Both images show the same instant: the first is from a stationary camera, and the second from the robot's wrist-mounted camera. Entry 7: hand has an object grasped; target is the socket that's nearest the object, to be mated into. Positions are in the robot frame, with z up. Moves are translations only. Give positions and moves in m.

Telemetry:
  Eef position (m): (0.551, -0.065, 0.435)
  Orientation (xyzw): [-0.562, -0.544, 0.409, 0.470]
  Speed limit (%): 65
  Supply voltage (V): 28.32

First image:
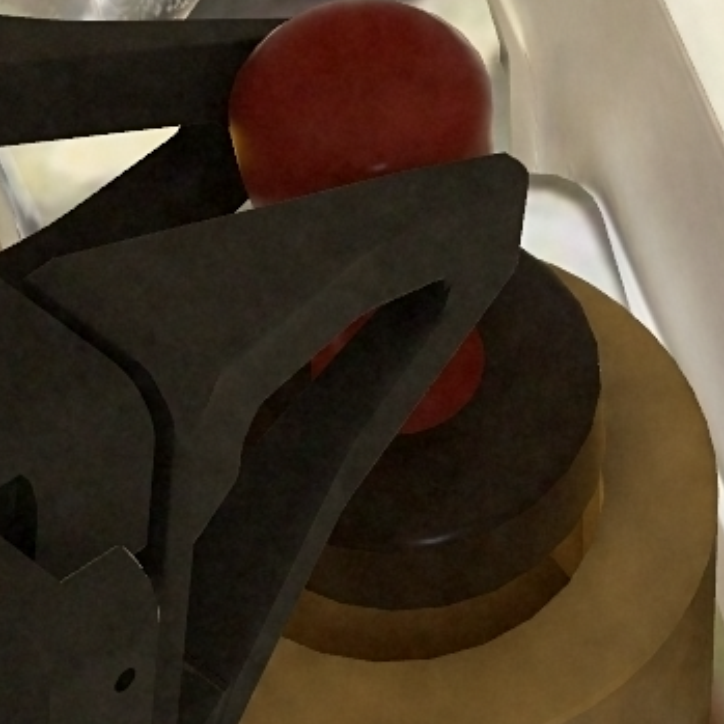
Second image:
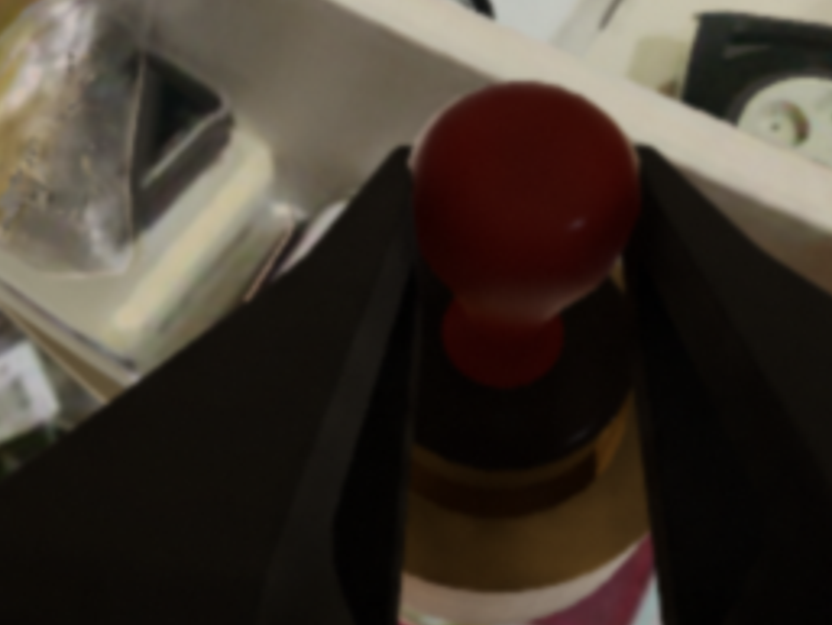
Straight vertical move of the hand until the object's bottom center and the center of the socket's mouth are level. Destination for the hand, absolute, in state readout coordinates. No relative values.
(0.551, -0.065, 0.430)
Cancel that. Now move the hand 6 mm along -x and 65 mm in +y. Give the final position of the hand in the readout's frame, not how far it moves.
(0.545, 0.000, 0.435)
